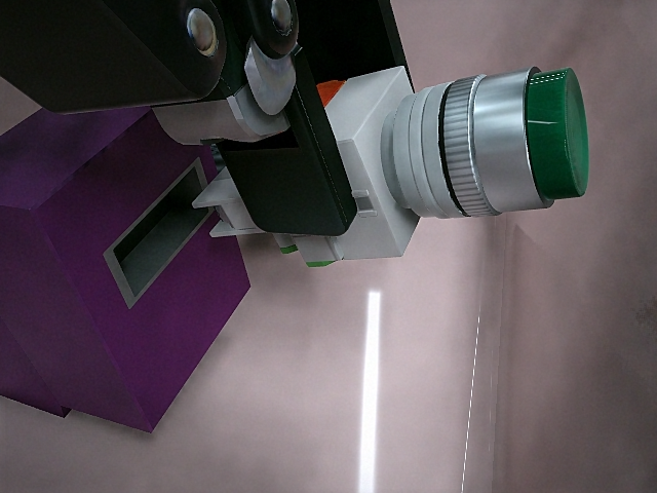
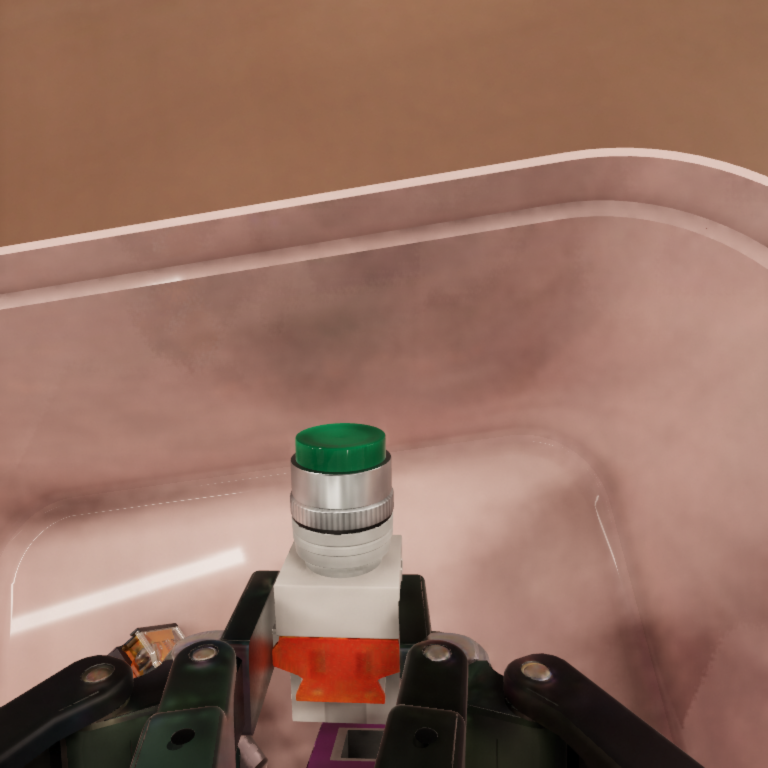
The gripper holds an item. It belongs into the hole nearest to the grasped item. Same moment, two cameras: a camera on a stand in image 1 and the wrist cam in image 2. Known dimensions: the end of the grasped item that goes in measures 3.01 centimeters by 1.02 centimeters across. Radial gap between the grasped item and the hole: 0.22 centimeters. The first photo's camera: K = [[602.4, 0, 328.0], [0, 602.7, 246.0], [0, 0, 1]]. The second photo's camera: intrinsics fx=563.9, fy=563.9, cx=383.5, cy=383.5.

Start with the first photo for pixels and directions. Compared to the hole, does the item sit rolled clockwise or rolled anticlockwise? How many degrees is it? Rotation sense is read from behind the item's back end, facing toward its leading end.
1° anticlockwise
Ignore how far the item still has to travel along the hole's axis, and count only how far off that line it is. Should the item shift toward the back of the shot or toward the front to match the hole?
Toward the front
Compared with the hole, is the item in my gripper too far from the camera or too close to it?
It's too far from the camera.
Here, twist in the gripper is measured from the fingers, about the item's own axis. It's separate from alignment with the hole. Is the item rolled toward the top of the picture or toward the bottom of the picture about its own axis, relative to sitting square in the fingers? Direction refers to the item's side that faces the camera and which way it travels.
Up
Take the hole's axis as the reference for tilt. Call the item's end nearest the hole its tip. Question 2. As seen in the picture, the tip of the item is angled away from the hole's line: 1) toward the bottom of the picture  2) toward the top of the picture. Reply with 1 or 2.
1
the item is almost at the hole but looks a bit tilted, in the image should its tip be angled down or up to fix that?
its tip should be angled up.
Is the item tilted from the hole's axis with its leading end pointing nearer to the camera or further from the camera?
Further
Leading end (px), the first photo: [232, 185]
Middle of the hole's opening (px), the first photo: [166, 228]
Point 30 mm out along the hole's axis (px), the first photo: [274, 245]
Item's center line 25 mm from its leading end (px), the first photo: [314, 172]
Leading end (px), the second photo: [348, 709]
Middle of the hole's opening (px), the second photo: [403, 744]
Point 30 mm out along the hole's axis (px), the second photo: [401, 638]
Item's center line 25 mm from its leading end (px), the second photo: [345, 632]
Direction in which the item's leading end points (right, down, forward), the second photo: [0.01, 0.98, 0.20]
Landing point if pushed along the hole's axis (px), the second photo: [348, 751]
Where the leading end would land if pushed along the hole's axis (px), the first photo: [194, 180]
